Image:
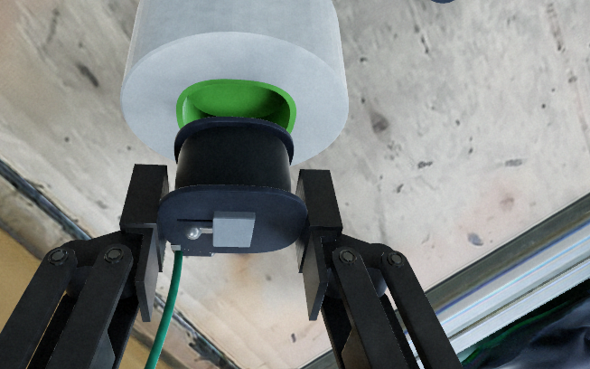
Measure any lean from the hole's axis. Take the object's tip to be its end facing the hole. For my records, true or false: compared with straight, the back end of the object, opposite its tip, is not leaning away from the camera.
True
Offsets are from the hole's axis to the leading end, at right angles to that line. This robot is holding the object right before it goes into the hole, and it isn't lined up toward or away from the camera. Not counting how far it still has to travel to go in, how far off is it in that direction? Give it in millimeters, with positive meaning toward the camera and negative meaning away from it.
+10.6 mm
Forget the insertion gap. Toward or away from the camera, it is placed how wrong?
Too much toward the camera
